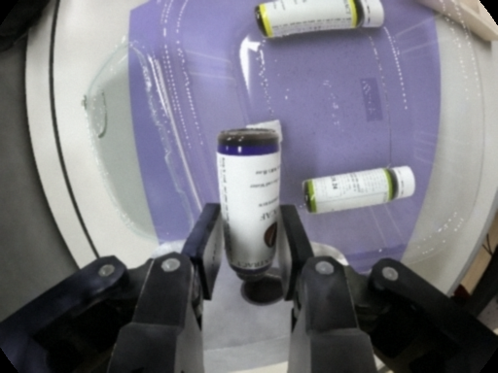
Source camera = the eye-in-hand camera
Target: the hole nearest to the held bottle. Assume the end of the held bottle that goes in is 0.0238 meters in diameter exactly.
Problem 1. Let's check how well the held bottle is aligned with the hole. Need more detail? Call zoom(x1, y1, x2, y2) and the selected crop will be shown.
zoom(90, 83, 380, 373)
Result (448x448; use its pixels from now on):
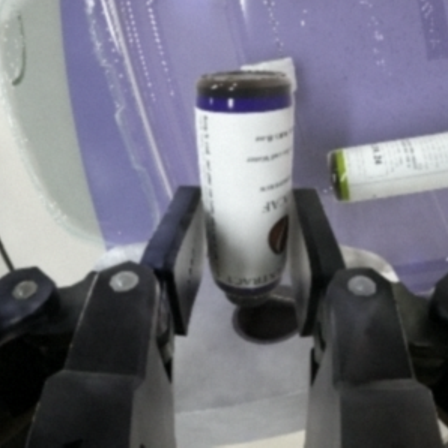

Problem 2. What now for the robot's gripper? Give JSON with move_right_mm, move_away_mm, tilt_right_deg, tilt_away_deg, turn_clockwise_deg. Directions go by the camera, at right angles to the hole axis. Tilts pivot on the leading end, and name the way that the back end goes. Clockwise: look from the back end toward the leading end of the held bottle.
{"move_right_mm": 5.4, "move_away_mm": 10.7, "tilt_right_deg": -13, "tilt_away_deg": 6, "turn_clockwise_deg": 0}
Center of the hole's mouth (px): (271, 312)
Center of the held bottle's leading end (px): (248, 290)
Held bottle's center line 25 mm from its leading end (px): (246, 231)
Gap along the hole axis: 25.3 mm
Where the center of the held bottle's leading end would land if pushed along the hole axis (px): (265, 334)
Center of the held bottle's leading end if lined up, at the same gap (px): (256, 267)
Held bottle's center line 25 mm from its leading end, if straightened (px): (226, 230)
